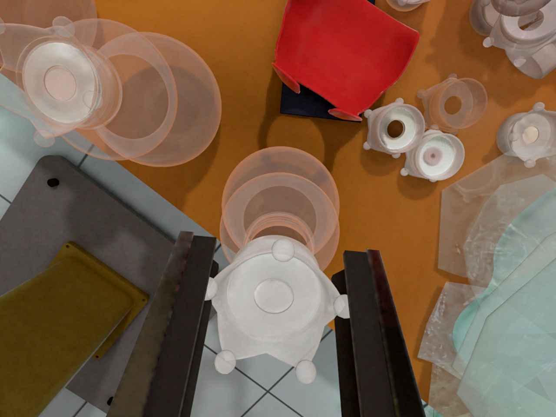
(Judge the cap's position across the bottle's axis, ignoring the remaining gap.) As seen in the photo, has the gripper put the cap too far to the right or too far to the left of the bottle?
It has put it too far to the left.

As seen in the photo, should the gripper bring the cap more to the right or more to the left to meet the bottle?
It should bring it more to the right.

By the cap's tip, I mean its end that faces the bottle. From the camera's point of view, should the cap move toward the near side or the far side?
Toward the far side.
